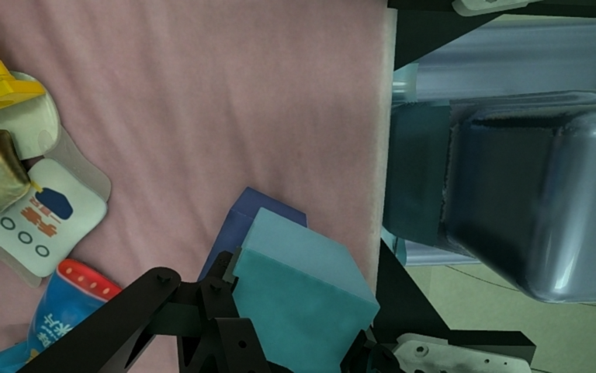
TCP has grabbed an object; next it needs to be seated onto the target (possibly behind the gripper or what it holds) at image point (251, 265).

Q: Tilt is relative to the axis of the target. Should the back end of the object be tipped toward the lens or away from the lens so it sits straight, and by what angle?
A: Away from the lens, 4°

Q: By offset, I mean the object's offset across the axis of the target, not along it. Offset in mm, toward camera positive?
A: 7.5 mm

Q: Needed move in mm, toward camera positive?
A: -7.5 mm

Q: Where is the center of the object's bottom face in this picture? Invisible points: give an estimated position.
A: (283, 266)

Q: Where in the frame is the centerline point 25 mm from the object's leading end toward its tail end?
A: (283, 285)

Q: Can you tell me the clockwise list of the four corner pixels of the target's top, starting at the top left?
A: (229, 207), (311, 245), (271, 315), (194, 284)

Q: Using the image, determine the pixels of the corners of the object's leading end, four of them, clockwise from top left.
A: (260, 206), (346, 246), (304, 321), (221, 287)

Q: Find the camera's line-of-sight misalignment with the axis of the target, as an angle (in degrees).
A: 33

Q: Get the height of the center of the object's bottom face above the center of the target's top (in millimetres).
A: 6.3

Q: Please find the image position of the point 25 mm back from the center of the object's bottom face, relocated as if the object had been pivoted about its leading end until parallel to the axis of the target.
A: (281, 288)

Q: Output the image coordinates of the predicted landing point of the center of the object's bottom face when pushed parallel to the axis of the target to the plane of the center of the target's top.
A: (283, 262)
